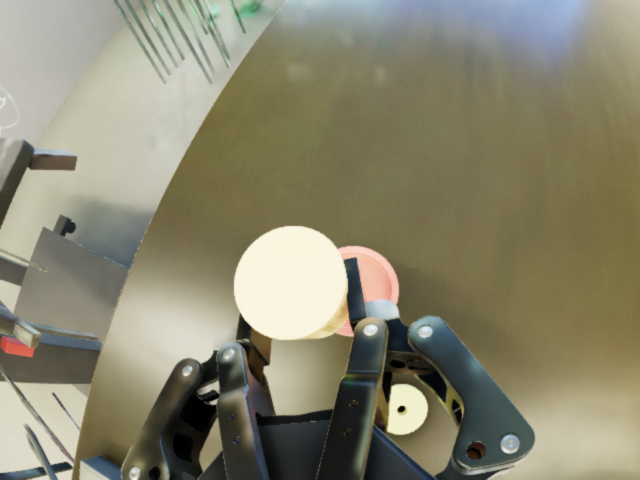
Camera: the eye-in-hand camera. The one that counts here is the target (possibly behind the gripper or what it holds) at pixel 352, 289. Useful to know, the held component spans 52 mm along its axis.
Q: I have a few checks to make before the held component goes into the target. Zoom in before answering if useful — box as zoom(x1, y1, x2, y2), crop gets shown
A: zoom(210, 220, 470, 480)
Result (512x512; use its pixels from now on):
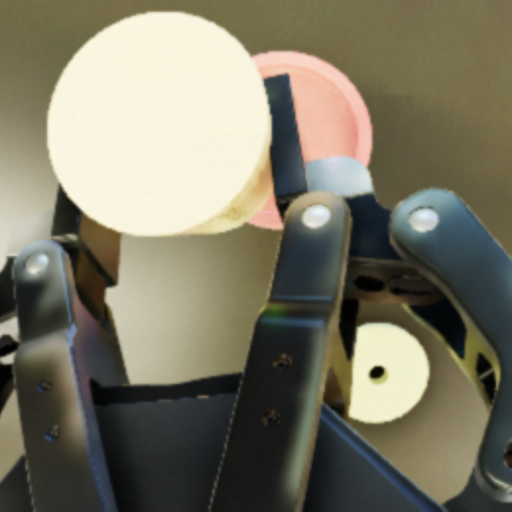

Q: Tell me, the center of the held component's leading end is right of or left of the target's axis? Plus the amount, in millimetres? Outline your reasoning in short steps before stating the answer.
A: Bottom at (210,164), target at (281,137)
Gap along the axis ≈ 17.2 mm
Pushed straight in, it lands at (218,173)
Its miss has a component of 63.4 px left
Scale that way ≈ 3.36 px/mm
Offset = 63.4 / 3.36 = 18.9 mm
So: Left, 18.9 mm

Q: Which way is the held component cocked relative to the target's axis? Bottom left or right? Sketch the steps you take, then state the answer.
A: Bottom at (210,164)
50 mm back along its center line: (154,121)
If it were straight, that would be at (174,128)
The difference has a component of 19.6 px left
At about 4.92 px/mm, that's 19.6 / 4.92 = 4.0 mm
Its top leans asin(4.0 / 50) = 5° that way, so its bottom points right
So: Right

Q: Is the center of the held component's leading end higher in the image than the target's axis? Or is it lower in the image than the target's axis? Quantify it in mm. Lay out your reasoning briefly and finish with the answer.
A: Bottom at (210,164), target at (281,137)
Gap along the axis ≈ 17.2 mm
Pushed straight in, it lands at (218,173)
Its miss has a component of 34.4 px down in the image
Scale that way ≈ 3.32 px/mm
Offset = 34.4 / 3.32 = 10.4 mm
So: Lower, 10.4 mm

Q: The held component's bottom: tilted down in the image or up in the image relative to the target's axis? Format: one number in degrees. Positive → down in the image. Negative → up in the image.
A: 2
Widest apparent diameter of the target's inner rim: 153 px
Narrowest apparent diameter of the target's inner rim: 149 px
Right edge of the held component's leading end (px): (279,162)
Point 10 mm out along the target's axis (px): (280,130)
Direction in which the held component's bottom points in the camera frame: [0.21, 0.35, 0.91]
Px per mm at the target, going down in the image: 3.3
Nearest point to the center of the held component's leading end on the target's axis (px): (279,125)
